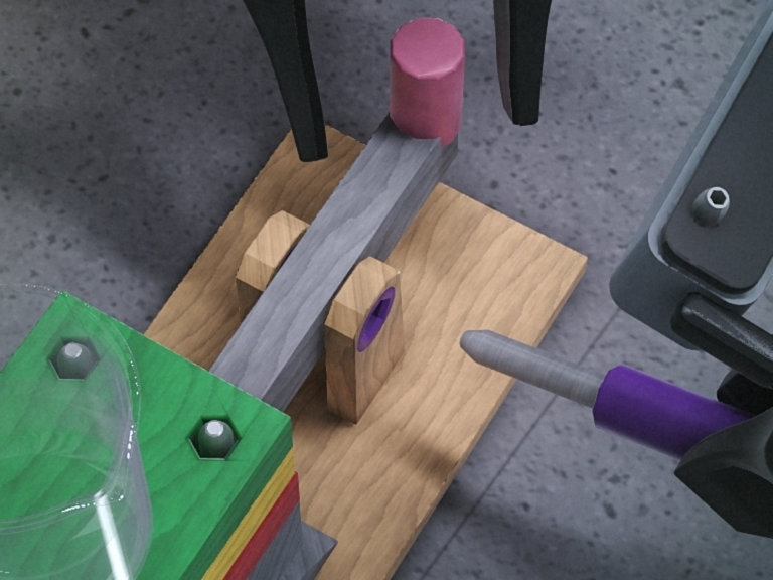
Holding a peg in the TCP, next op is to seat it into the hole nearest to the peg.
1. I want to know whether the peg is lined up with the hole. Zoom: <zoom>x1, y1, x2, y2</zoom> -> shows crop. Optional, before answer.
<zoom>300, 160, 570, 430</zoom>
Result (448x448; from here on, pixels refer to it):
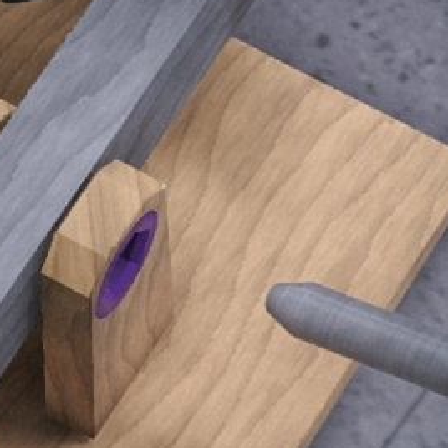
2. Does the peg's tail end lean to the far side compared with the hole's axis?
No
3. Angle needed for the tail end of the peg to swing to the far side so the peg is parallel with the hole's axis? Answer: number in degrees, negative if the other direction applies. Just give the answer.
+9
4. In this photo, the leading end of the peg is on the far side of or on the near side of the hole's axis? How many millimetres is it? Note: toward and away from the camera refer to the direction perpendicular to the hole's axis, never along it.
Near side, 6.4 mm
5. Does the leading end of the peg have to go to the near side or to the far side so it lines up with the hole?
Far side
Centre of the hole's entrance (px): [125, 263]
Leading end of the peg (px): [271, 296]
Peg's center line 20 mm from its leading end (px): [401, 347]
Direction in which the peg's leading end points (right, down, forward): [-0.86, -0.33, 0.39]
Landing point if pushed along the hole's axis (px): [133, 224]
